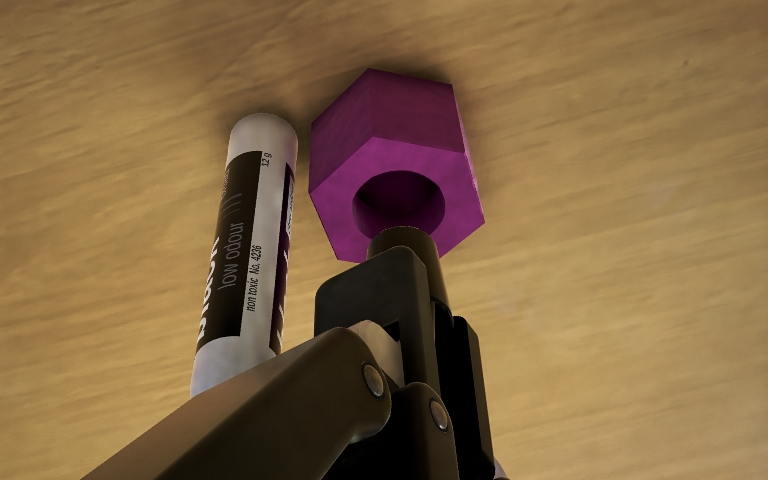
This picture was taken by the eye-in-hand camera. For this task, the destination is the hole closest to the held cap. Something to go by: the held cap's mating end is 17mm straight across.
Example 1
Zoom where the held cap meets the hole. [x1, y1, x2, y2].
[300, 70, 560, 330]
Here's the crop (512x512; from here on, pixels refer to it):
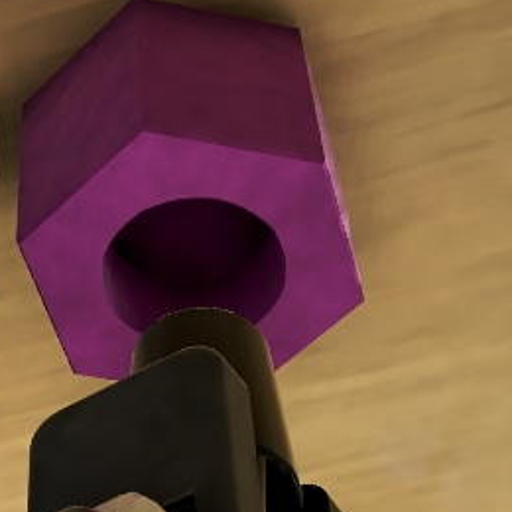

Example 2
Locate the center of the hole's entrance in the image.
(193, 274)

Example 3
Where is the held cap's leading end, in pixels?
(201, 359)

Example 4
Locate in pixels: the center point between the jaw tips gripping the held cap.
(189, 469)

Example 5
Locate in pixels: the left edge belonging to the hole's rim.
(100, 282)

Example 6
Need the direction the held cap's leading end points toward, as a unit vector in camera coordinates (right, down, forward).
[-0.03, -0.64, 0.77]

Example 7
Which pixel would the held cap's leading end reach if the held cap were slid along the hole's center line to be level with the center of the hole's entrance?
(189, 222)

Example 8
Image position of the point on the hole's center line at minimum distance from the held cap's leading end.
(205, 412)

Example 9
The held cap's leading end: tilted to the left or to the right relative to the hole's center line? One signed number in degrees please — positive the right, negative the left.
1

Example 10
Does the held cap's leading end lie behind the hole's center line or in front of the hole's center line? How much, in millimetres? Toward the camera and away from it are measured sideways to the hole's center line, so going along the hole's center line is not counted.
in front, 8 mm

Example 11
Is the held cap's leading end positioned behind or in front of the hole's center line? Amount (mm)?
in front, 8 mm

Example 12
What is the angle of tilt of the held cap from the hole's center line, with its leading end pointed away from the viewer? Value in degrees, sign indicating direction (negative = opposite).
0

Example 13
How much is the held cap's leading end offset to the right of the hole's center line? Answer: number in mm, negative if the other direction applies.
0
